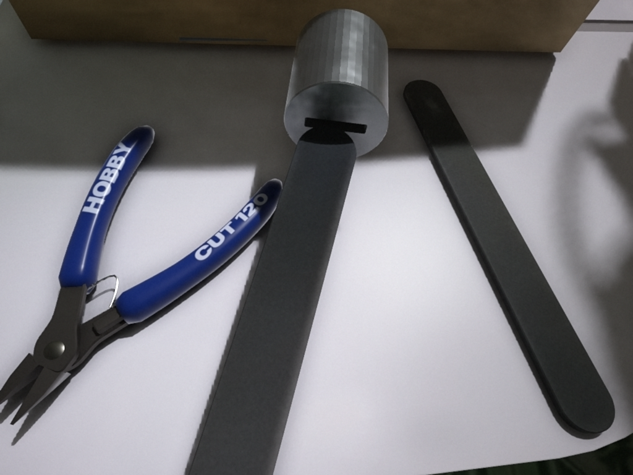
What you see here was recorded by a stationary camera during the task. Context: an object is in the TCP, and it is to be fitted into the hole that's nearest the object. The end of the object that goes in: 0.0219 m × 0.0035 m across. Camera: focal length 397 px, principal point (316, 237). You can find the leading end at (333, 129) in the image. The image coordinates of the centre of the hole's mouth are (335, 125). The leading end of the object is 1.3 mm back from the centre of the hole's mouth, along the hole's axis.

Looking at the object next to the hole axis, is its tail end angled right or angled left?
Left
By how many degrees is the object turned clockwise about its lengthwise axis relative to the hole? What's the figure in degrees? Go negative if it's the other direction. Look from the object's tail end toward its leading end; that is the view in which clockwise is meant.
1
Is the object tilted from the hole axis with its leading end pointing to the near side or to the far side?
Near side
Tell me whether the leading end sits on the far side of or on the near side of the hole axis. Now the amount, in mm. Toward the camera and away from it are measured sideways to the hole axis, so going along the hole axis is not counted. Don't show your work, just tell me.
Far side, 0.5 mm
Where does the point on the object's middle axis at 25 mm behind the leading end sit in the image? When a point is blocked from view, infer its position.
(316, 186)
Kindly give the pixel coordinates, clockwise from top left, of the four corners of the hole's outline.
(304, 117), (367, 124), (365, 134), (304, 126)
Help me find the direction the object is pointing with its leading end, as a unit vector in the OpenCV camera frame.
[0.26, -0.90, 0.34]
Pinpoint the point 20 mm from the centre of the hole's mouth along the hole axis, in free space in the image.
(332, 167)
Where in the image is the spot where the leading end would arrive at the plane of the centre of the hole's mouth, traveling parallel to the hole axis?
(333, 126)
